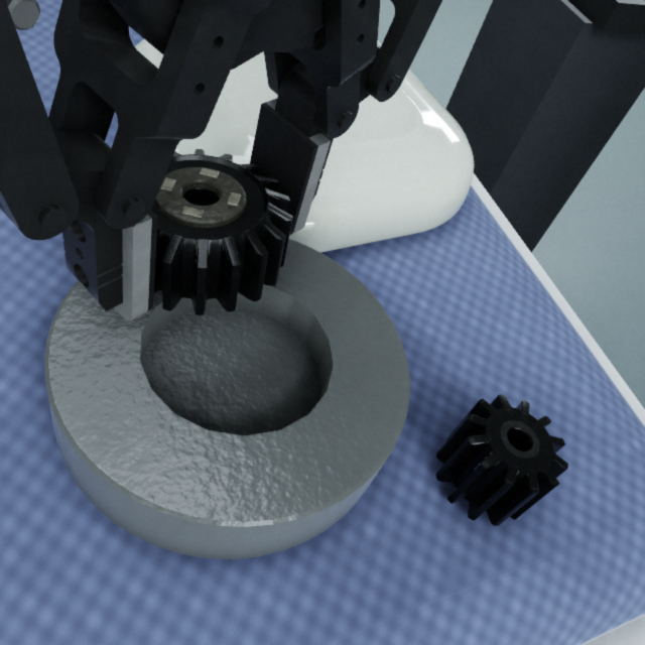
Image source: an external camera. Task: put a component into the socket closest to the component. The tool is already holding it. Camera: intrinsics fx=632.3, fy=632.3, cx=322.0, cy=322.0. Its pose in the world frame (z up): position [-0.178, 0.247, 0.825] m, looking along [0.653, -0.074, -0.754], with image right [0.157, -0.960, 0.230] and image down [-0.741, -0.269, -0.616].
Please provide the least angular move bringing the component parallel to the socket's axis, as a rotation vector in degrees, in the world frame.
[3, -2, 0]
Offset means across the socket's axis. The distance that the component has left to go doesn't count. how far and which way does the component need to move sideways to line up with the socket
16.3 mm right
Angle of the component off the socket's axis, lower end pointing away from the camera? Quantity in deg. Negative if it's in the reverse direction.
-2
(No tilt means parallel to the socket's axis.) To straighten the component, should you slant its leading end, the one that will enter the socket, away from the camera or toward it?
away
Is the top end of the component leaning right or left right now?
Left
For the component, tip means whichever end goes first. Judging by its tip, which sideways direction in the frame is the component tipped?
Right
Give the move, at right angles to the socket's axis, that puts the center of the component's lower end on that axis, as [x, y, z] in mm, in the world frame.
[-27.4, -20.4, 0.0]
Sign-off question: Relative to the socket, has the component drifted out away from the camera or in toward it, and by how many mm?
Out away from the camera, 30.0 mm
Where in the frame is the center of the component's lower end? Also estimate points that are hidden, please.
x=198, y=252
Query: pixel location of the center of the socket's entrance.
x=239, y=349
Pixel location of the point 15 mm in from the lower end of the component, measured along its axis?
x=200, y=213
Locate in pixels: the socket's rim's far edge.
x=248, y=279
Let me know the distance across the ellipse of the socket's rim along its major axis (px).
193
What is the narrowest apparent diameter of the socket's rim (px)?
155
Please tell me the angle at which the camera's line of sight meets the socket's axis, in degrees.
37
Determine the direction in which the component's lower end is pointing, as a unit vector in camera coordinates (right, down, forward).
[-0.18, 0.65, 0.73]
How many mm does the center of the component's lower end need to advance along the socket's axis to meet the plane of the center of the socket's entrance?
5.0 mm
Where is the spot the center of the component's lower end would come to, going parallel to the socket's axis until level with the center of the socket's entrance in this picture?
x=197, y=263
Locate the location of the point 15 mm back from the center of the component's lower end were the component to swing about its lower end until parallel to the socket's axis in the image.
x=202, y=215
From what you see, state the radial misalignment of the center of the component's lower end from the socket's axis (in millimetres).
34.1
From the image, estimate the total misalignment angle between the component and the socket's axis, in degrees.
4
